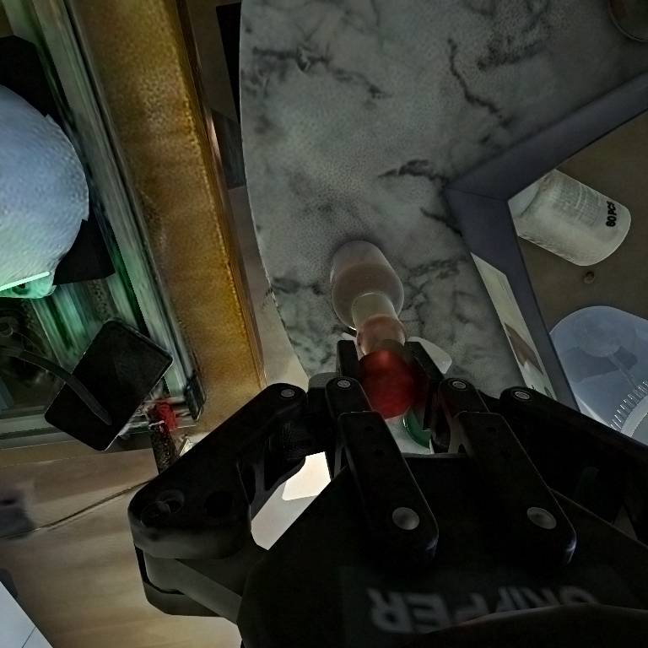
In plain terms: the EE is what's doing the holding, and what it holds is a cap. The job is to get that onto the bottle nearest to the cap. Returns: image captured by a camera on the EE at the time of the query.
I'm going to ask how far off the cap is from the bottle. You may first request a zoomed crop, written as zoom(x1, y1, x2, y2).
zoom(310, 310, 410, 410)
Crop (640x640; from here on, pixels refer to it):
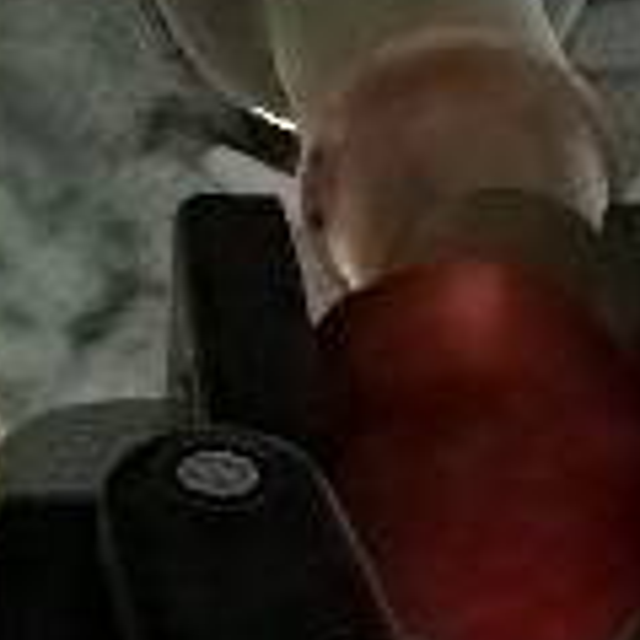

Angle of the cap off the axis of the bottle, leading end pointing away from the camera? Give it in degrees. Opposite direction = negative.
-4.0

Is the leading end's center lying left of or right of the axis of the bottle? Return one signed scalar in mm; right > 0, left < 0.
-5.7

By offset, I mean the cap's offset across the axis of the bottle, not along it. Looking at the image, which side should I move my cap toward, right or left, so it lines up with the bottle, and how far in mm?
Right, 5.7 mm

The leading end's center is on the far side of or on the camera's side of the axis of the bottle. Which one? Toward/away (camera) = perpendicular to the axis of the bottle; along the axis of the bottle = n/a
camera's side

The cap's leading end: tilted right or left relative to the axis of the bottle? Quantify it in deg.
left, 0.3°

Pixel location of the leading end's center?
[447, 418]

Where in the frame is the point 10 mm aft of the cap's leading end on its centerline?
[472, 507]

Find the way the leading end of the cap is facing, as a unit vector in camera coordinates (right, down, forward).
[-0.02, -0.44, 0.90]

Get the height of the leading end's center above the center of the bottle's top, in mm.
18.4 mm

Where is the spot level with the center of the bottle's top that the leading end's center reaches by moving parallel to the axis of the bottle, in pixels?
[414, 292]
